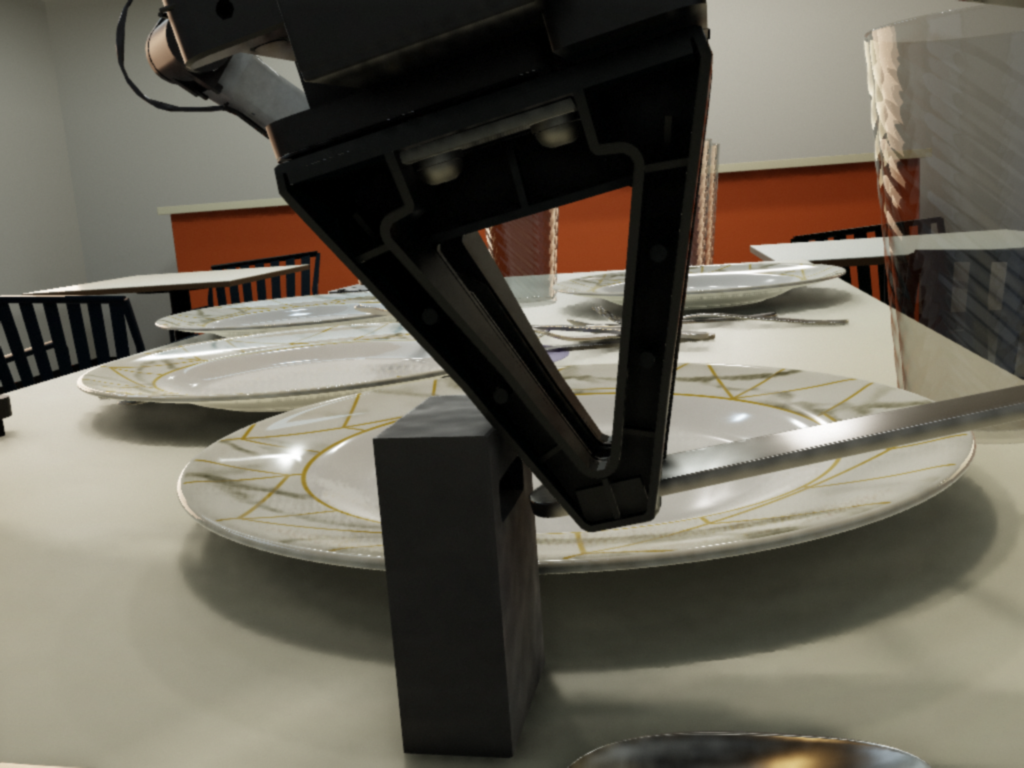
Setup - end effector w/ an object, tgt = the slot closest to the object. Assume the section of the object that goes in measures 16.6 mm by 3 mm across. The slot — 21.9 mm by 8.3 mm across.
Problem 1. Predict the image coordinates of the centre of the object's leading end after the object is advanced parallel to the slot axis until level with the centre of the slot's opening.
(515, 502)
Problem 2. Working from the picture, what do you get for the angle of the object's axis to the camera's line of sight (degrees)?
75°
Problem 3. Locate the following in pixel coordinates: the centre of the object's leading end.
(531, 501)
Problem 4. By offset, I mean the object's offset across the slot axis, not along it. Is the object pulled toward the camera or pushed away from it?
pushed
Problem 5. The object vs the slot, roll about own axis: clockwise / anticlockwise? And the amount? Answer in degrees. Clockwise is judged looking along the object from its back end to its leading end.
anticlockwise, 3°
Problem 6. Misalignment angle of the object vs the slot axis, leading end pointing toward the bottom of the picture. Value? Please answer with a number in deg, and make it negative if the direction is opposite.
11
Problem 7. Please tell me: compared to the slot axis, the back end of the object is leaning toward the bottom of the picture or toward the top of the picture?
up
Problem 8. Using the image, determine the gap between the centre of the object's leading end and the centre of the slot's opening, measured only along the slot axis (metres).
0.0031 m
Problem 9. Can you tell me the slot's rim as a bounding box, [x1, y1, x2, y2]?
[498, 449, 524, 525]
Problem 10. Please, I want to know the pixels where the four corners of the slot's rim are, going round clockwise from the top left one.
(521, 449), (524, 489), (501, 525), (498, 481)
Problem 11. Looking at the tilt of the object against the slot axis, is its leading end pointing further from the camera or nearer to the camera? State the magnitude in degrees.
further, 4°
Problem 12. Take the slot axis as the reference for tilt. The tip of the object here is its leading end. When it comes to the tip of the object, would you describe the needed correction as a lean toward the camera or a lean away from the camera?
Toward
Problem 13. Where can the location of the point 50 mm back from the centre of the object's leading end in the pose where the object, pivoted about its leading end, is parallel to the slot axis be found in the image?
(806, 499)
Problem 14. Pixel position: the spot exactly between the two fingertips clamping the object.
(626, 495)
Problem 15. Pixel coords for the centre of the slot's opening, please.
(512, 485)
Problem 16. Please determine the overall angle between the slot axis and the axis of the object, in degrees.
11°
